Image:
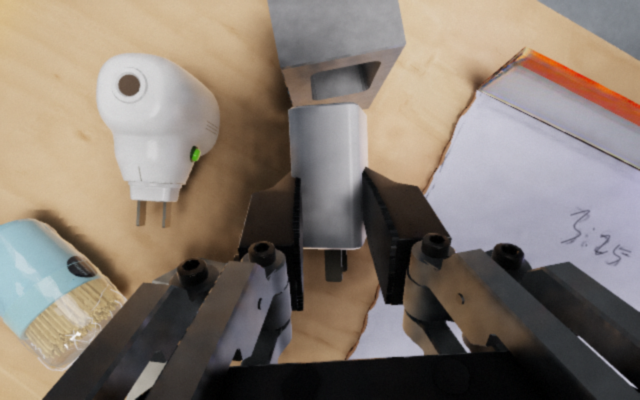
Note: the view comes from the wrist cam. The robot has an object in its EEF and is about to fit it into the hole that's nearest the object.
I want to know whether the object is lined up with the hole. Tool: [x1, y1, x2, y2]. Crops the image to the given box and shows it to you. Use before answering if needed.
[200, 0, 560, 360]
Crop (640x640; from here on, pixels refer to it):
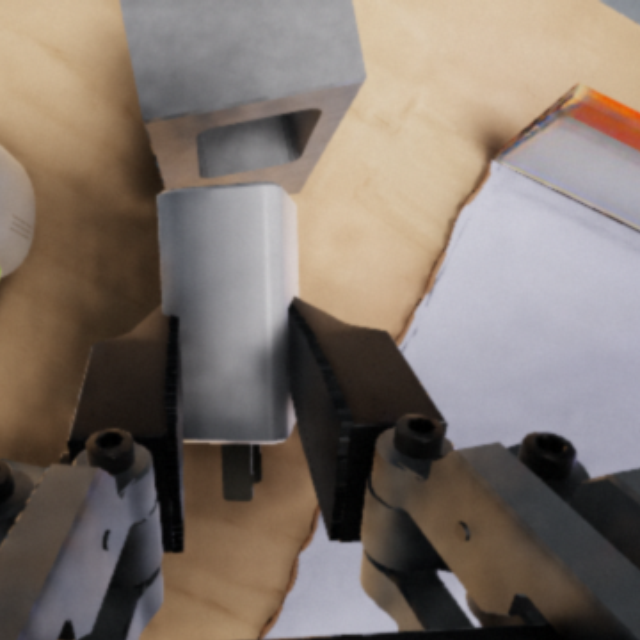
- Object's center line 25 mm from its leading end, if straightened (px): (256, 316)
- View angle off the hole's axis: 74.0°

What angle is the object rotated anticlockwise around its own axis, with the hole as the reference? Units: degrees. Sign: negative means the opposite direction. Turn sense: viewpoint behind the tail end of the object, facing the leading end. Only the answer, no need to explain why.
13.5

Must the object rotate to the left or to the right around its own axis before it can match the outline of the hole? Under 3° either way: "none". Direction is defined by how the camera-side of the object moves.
Right
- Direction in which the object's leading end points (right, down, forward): [-0.04, -0.99, -0.11]

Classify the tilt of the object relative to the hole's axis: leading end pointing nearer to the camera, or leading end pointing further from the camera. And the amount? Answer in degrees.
4.1° nearer

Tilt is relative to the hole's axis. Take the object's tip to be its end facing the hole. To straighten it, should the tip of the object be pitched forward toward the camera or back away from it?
The tip should be pitched back away from the camera.

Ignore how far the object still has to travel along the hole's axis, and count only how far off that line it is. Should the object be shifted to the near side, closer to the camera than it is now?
No

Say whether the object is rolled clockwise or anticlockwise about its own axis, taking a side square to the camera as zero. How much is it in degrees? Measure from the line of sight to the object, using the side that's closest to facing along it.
10.8° anticlockwise
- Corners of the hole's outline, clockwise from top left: (195, 131), (325, 105), (298, 161), (199, 180)
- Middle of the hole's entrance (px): (254, 148)

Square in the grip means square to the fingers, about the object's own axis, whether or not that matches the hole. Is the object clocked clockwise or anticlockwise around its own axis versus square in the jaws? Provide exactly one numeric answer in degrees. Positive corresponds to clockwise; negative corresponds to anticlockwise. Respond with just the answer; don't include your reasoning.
-14.8
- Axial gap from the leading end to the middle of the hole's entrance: 12.4 mm
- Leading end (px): (233, 196)
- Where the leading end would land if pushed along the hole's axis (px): (221, 136)
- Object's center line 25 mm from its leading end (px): (237, 318)

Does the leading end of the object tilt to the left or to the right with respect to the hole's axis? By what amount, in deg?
9.1° right
